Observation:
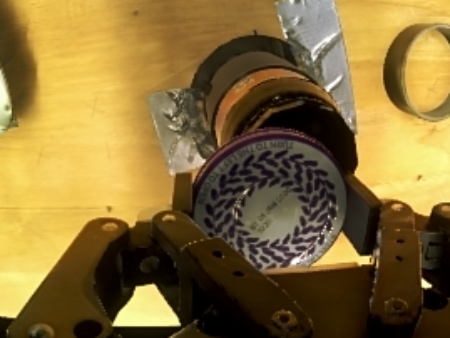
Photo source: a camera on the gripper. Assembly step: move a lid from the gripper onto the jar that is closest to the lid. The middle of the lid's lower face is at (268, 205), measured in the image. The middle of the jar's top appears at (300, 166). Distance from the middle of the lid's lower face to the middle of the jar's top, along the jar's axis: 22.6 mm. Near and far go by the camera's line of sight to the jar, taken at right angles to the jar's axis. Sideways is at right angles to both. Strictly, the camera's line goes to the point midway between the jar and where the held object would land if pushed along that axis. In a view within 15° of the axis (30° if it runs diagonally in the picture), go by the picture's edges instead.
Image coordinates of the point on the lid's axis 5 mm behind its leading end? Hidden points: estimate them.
(270, 210)
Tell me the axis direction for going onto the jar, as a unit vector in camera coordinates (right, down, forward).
[0.06, -0.24, 0.97]
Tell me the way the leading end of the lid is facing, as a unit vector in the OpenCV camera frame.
[0.06, -0.18, 0.98]
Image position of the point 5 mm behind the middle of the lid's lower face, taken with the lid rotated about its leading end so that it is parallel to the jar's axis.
(270, 211)
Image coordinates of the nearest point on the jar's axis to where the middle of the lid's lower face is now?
(314, 187)
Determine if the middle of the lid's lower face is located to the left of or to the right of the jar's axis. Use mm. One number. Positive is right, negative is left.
-20.2
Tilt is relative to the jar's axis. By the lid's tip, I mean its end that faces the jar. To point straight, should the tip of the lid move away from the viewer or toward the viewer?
toward
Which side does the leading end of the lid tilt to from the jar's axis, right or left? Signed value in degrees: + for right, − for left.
-2
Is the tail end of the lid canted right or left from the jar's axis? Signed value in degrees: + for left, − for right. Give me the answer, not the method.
-2
